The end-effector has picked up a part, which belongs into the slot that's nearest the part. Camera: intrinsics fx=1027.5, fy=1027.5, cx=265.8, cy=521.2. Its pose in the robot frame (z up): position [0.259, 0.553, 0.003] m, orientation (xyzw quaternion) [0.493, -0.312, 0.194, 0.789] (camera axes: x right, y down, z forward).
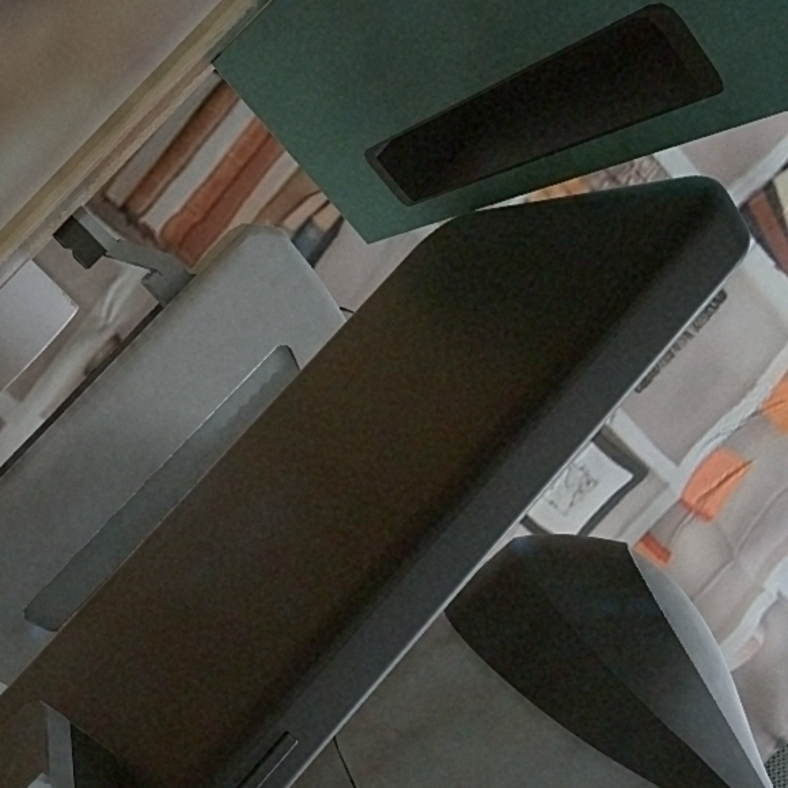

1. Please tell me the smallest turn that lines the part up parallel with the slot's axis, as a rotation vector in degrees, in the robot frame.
[0, 1, -2]
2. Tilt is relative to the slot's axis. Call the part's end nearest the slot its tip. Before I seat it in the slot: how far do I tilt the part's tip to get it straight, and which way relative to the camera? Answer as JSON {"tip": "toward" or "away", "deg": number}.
{"tip": "away", "deg": 2}
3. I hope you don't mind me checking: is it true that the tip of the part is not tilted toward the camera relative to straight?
No
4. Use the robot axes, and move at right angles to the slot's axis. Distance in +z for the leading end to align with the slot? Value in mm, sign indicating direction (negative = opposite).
-21
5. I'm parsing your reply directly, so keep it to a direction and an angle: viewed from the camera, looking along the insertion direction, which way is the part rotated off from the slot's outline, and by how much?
clockwise 4°
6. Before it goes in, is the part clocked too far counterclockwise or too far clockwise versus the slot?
clockwise
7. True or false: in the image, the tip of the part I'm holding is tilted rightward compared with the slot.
True
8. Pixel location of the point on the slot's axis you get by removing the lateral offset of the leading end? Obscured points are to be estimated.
(497, 135)
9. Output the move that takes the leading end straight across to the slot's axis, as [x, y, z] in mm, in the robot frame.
[-2.5, -4.7, -20.8]
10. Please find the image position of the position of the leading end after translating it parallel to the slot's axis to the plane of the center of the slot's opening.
(588, 208)
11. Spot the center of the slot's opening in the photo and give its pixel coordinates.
(503, 128)
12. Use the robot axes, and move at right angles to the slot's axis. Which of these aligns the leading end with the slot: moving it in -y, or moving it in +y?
-y
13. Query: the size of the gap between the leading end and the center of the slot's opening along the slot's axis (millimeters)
2 mm
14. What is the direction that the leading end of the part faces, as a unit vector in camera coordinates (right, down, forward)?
[0.67, -0.73, 0.13]
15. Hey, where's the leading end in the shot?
(583, 215)
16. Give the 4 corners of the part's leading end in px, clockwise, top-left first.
(459, 209), (720, 165), (754, 223), (488, 249)
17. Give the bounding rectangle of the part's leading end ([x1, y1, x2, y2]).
[459, 165, 754, 249]
